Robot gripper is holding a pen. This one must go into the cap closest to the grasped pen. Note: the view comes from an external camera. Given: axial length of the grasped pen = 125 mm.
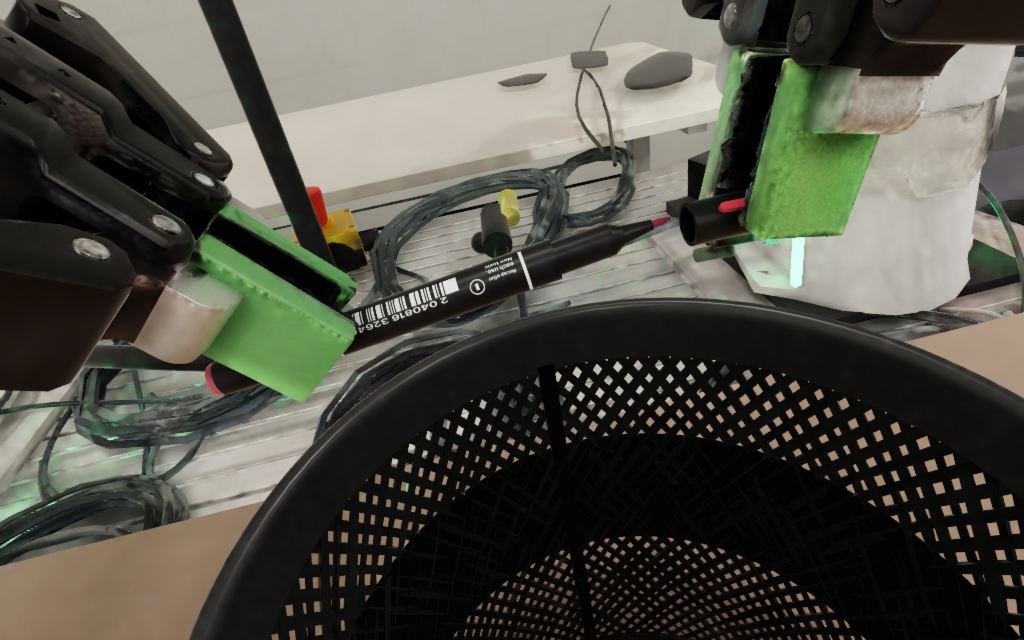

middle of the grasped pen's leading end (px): (670, 217)
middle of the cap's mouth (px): (687, 224)
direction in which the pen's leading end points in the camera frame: [0.94, -0.33, -0.03]
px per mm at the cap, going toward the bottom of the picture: 4.1
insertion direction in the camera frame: [0.97, -0.23, 0.04]
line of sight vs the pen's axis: 73.3°
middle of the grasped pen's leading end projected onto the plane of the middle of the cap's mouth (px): (679, 215)
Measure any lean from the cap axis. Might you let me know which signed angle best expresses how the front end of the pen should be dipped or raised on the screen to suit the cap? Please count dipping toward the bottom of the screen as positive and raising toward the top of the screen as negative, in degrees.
+6.4°
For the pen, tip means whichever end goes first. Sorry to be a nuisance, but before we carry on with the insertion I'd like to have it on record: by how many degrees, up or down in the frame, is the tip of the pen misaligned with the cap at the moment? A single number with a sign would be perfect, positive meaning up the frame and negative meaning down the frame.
+6.4°
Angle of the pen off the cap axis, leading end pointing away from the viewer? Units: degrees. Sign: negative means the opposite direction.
-3.2
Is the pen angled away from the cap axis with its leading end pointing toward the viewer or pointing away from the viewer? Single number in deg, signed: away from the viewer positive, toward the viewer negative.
-3.2
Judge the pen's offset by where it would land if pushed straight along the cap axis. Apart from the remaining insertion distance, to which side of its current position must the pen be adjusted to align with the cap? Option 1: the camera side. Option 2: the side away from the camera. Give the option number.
1
